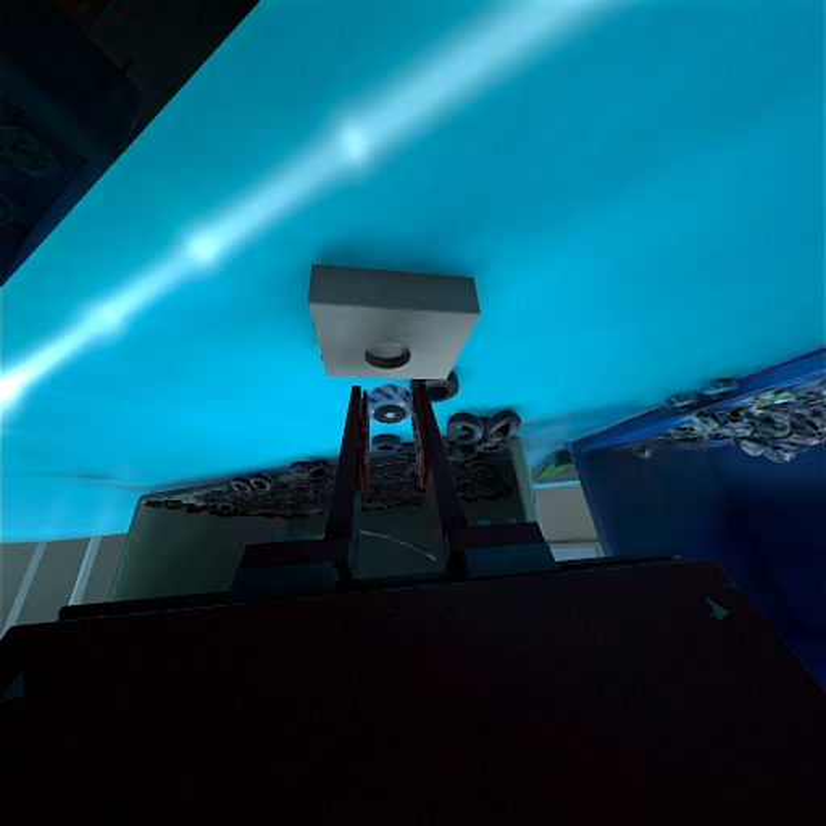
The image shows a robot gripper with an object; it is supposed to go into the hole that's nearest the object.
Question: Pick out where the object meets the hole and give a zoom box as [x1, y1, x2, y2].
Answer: [300, 300, 470, 470]
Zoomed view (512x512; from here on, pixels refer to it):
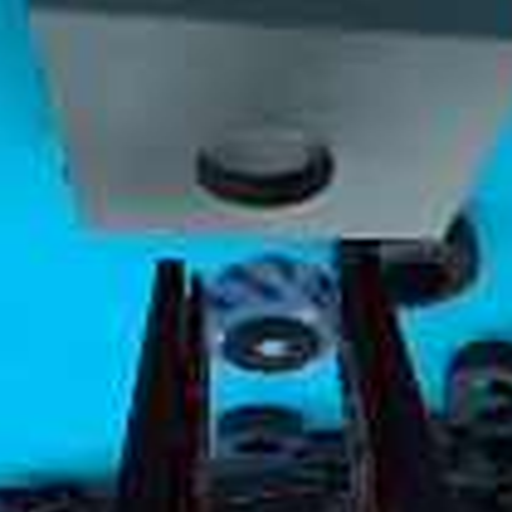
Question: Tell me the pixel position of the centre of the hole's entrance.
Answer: (265, 171)
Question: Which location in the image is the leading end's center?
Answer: (269, 287)
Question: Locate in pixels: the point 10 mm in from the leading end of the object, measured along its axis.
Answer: (272, 337)
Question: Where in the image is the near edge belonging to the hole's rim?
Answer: (264, 128)
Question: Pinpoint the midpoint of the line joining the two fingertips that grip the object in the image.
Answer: (271, 311)
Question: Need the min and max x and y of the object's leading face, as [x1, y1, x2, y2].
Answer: [208, 247, 330, 322]
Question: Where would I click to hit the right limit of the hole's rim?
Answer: (335, 170)
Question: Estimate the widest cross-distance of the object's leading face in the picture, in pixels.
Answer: 122 px
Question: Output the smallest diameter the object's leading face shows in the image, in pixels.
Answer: 75 px
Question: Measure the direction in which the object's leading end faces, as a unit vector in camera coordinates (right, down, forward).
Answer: [-0.08, -0.82, 0.56]
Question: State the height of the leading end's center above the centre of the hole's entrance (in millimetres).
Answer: 20.6 mm
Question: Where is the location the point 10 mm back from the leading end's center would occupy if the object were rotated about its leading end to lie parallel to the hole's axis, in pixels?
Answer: (271, 343)
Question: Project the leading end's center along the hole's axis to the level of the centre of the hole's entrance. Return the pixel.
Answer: (266, 179)
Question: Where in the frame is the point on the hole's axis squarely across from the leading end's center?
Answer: (268, 280)
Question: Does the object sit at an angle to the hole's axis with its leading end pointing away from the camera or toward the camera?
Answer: Away
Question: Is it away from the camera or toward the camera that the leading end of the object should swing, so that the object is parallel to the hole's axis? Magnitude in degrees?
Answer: Toward, 12 deg
